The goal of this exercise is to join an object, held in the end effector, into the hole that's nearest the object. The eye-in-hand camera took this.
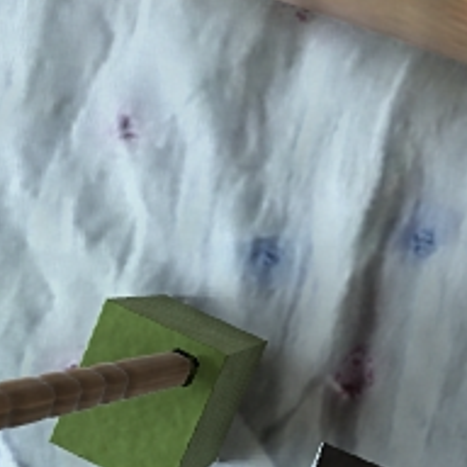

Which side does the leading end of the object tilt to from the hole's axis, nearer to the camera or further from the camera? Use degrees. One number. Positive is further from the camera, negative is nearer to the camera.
-11
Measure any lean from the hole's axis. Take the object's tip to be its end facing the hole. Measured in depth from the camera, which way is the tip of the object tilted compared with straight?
Toward the camera
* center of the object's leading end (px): [176, 368]
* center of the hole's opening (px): [180, 367]
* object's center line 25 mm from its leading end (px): [122, 380]
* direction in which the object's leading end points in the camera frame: [0.46, -0.13, 0.88]
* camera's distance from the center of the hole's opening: 24.4 cm
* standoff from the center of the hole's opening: 3 mm
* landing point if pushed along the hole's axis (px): [180, 367]
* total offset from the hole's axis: 0 mm
